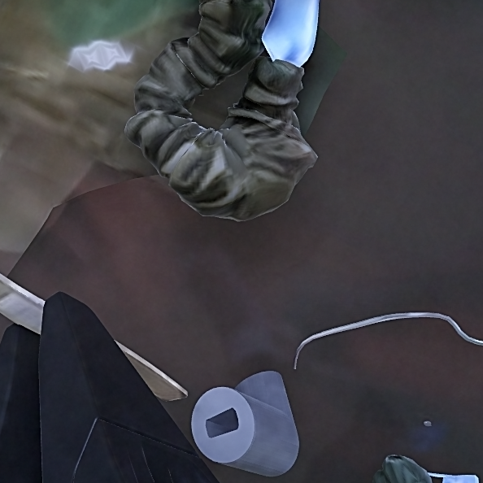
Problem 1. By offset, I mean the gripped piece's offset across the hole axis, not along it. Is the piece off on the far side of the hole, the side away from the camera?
Yes
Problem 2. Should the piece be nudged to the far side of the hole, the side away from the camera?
No
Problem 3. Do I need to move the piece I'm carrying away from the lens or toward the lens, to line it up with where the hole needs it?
I need to move it toward the lens.
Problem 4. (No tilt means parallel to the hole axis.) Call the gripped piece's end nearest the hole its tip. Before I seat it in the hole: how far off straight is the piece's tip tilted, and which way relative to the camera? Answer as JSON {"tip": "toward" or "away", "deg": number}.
{"tip": "toward", "deg": 5}
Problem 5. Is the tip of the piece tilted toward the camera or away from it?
toward
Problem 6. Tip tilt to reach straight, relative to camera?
5° away from the camera.
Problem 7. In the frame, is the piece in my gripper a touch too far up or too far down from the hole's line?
up
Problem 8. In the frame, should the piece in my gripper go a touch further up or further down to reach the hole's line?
down
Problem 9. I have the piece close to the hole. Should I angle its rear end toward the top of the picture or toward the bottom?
Bottom
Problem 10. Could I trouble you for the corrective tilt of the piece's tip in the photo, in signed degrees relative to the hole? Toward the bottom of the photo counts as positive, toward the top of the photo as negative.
-7°
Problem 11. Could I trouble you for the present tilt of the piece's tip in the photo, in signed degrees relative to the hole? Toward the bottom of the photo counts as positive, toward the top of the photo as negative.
+7°
